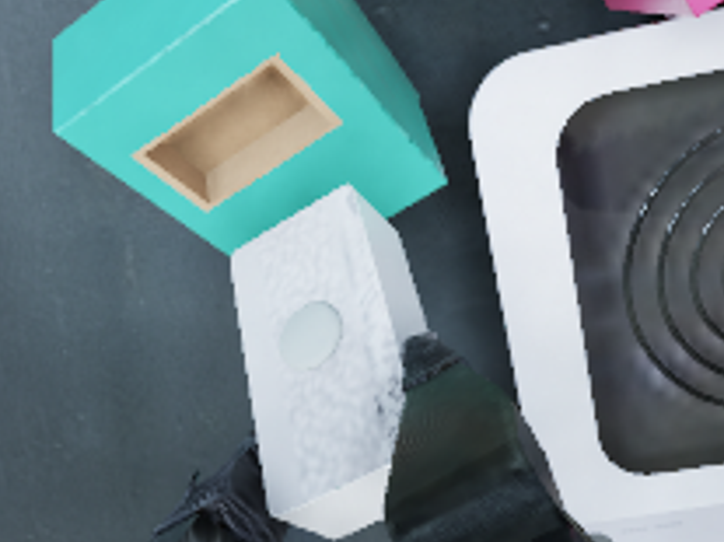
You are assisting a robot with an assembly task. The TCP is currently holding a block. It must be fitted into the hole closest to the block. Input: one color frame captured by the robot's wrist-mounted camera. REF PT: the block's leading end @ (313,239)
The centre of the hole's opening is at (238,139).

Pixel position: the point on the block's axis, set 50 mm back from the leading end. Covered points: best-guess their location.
(353,413)
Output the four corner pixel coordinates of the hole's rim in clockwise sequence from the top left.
(142,154), (272,63), (331,124), (209,204)
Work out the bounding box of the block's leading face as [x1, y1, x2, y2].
[229, 180, 395, 290]
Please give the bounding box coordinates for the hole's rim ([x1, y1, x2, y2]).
[142, 63, 331, 204]
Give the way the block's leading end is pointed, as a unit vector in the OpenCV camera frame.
[-0.22, -0.81, 0.55]
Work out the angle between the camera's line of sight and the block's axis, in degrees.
49.3 degrees
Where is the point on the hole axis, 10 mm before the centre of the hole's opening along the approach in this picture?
(244,169)
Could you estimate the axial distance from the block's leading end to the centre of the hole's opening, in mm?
11 mm
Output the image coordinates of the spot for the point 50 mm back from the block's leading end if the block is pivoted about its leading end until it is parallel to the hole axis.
(353,411)
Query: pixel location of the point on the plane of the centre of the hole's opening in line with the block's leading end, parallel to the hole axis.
(306,208)
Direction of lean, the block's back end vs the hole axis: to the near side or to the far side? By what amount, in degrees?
far side, 0.6 degrees
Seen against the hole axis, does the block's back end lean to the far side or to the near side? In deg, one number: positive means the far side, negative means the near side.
0.6
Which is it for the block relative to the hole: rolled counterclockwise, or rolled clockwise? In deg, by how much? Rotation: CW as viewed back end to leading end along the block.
clockwise, 0.9 degrees
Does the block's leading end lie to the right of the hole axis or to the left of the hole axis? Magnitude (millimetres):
right, 13 mm
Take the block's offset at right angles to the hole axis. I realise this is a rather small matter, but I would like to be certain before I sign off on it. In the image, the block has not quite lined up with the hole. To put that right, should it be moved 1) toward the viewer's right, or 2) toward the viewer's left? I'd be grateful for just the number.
2
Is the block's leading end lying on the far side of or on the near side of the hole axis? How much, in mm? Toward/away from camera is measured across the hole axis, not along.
far side, 26 mm
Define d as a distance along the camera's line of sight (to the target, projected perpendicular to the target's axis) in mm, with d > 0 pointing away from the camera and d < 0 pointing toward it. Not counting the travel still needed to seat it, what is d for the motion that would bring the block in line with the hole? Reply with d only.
-26
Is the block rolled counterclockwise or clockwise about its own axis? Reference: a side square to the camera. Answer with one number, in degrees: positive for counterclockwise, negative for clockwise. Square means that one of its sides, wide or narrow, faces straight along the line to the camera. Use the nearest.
26.4
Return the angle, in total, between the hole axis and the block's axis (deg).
0.7 degrees
